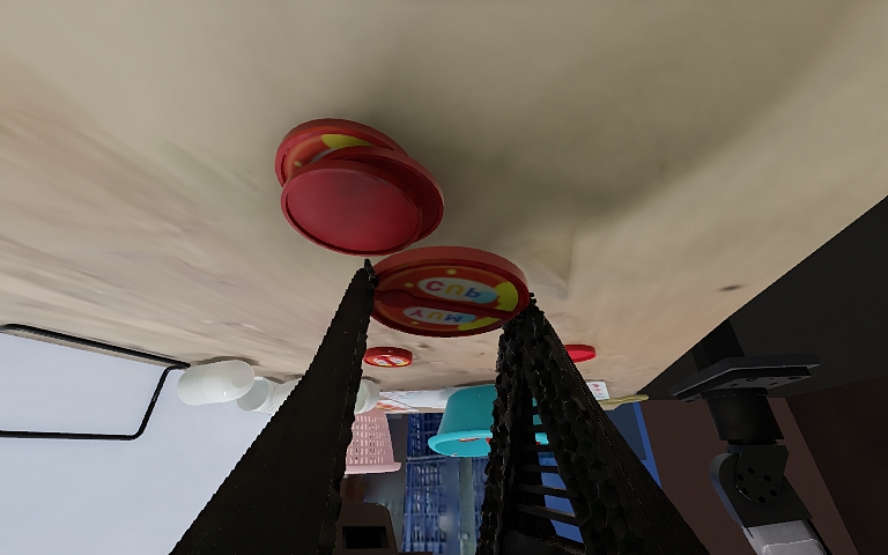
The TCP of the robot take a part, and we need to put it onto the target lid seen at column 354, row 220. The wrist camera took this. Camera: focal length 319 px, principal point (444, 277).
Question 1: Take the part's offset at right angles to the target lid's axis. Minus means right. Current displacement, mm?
-32.4 mm
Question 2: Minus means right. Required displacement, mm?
32.4 mm
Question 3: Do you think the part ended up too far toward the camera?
Yes
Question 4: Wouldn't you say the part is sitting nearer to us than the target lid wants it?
Yes
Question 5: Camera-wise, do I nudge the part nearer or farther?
farther
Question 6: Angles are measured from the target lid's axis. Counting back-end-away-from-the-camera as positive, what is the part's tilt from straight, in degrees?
-3.4 degrees
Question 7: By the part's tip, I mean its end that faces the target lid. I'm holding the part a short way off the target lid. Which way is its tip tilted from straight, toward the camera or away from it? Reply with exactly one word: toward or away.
away
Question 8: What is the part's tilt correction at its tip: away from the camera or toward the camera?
The tip needs 3.4° toward the camera.
